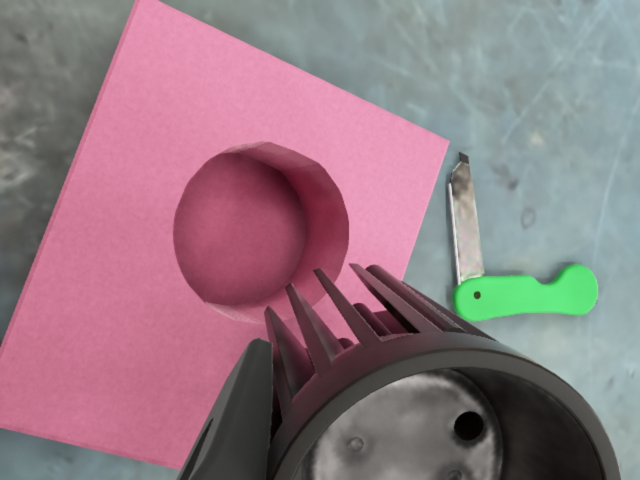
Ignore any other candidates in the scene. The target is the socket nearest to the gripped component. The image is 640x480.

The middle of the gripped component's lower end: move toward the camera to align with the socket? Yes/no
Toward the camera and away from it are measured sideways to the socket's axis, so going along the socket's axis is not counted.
yes

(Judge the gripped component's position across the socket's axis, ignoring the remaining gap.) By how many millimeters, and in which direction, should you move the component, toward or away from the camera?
22 mm toward the camera

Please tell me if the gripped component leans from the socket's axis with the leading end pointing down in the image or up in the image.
up

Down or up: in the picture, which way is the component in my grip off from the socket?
down

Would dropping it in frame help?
No

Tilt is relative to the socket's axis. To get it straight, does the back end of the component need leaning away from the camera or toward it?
Away from the camera

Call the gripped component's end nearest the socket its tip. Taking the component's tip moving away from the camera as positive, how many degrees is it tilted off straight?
9°
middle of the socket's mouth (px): (265, 233)
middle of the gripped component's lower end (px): (342, 350)
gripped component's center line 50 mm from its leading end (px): (397, 445)
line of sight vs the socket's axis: 16 deg
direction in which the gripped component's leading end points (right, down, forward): [-0.15, -0.15, 0.98]
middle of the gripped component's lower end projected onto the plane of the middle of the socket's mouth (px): (313, 335)
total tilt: 13 deg
